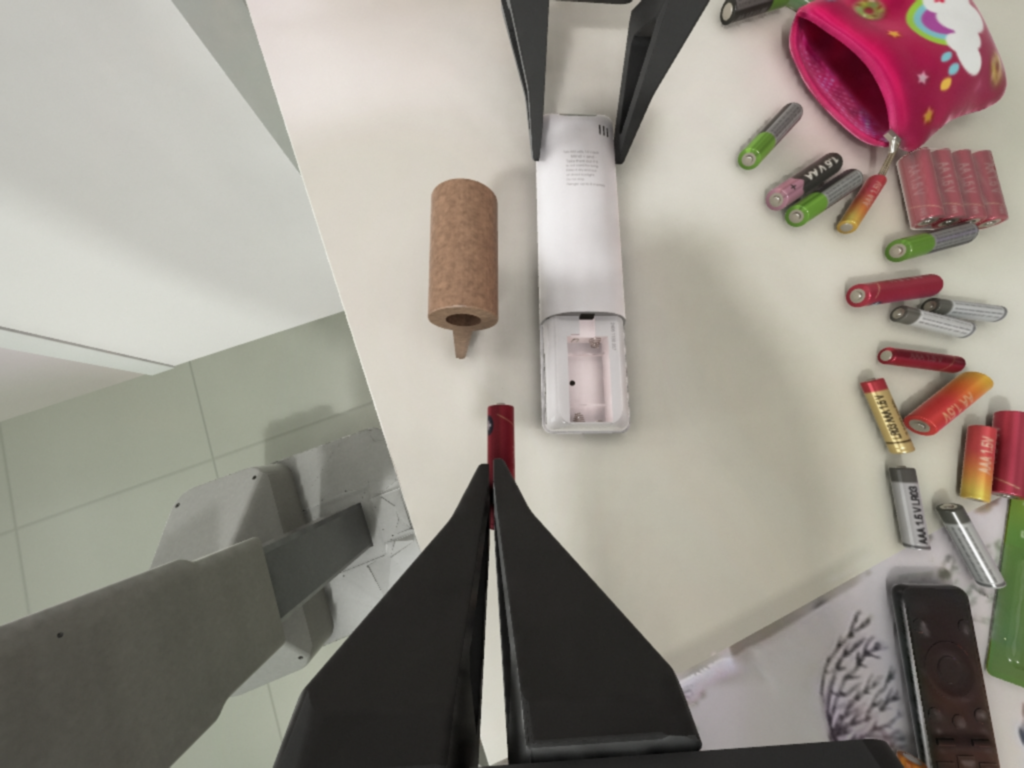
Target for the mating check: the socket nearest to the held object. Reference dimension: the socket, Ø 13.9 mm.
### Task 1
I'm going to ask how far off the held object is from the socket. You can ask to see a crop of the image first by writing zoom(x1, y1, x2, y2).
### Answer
zoom(410, 290, 630, 510)
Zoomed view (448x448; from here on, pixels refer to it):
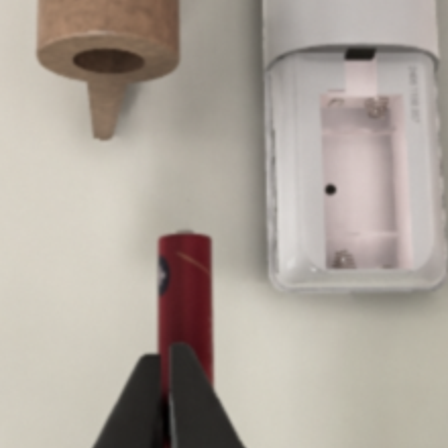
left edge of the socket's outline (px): (72,61)
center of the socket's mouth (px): (109,61)
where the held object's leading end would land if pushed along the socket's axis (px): (183,61)
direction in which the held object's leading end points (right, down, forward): [-0.01, -0.98, 0.18]
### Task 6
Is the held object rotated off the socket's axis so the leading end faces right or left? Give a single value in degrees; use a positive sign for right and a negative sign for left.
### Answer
0
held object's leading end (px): (184,230)
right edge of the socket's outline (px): (145,62)
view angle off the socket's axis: 70 deg
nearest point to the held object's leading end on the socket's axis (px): (107,231)
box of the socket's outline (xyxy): [72, 48, 145, 73]
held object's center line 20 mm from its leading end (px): (185,341)
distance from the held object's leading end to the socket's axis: 14.2 mm
